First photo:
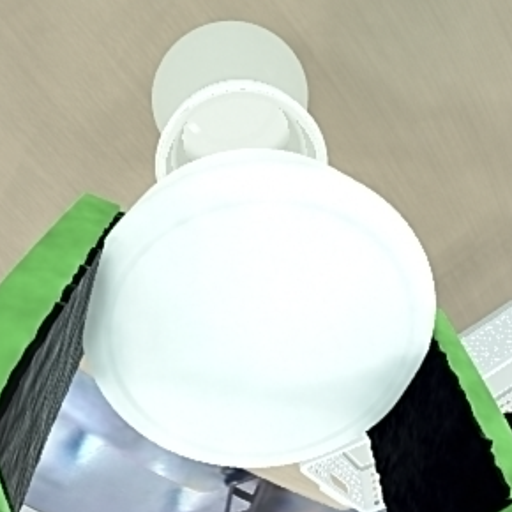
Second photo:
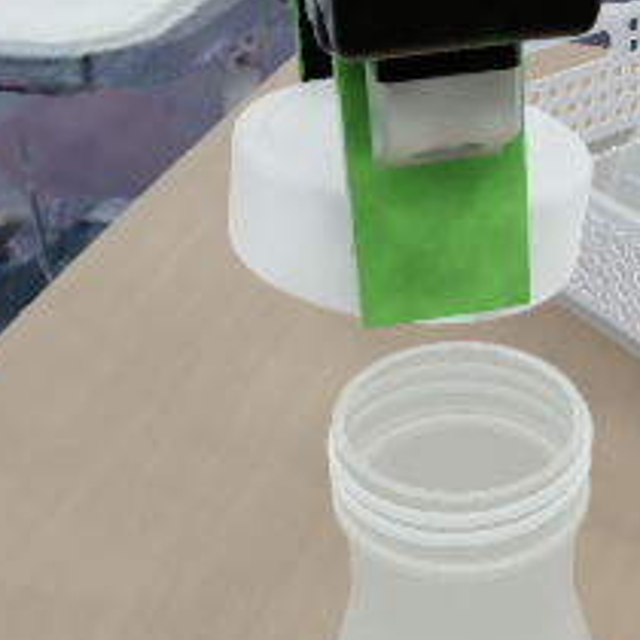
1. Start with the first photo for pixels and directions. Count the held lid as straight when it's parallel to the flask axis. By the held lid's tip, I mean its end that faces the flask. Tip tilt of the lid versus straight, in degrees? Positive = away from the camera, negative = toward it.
+9.5°
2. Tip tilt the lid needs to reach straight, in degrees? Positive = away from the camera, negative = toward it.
-9.5°
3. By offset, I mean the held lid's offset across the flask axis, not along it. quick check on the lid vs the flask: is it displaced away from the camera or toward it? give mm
away from the camera, 10 mm
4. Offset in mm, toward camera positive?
-10 mm
